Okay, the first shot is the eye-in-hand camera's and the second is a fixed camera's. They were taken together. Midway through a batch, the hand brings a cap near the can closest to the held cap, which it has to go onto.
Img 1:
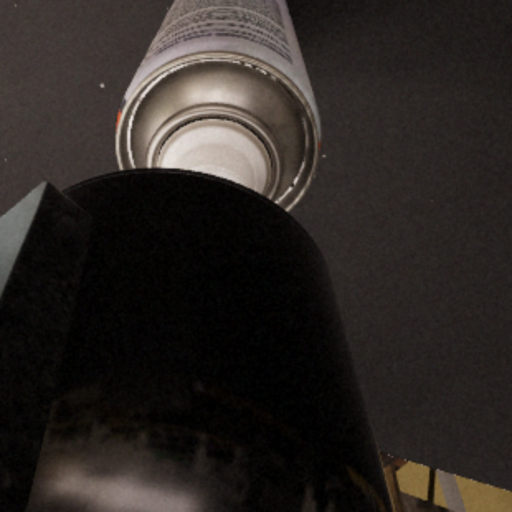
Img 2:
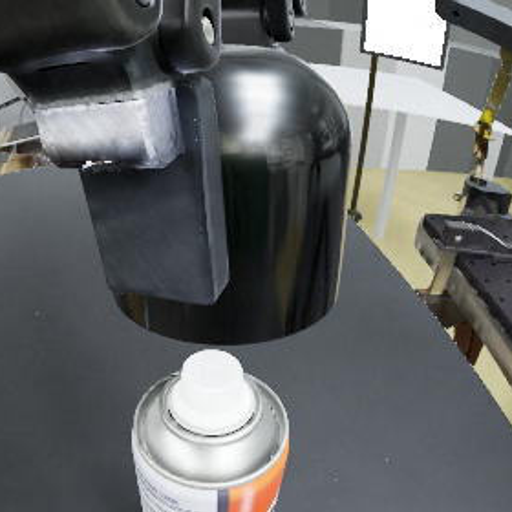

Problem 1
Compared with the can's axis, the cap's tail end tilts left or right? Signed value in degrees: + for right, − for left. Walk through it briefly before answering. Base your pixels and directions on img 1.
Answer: Leading end at (163, 316)
30 mm back along its center line: (145, 503)
If it were straight, that would be at (129, 503)
The difference has a component of 15.4 px right
At about 8.98 px/mm, that's 15.4 / 8.98 = 1.7 mm
Its tail end leans asin(1.7 / 30) = 3° that way, so its leading end points left
Final answer: 3

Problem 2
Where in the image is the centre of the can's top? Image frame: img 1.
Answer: (210, 203)

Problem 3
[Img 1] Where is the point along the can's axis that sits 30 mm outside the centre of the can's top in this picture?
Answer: (200, 298)

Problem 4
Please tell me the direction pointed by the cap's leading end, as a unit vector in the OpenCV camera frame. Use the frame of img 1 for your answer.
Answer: [0.04, -0.54, 0.84]

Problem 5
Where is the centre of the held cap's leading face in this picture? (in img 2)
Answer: (225, 275)

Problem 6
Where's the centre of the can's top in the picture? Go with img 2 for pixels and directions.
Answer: (212, 368)

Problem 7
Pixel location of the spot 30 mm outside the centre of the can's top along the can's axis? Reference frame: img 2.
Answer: (213, 282)

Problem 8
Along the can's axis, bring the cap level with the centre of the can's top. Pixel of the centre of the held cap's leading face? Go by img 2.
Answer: (221, 380)

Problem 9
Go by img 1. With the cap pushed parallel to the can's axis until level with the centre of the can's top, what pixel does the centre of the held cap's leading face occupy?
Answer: (184, 200)

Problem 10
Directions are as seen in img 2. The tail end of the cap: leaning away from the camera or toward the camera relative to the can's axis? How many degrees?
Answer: away, 3°

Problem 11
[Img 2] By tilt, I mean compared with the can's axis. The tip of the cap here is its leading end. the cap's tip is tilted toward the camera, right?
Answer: yes
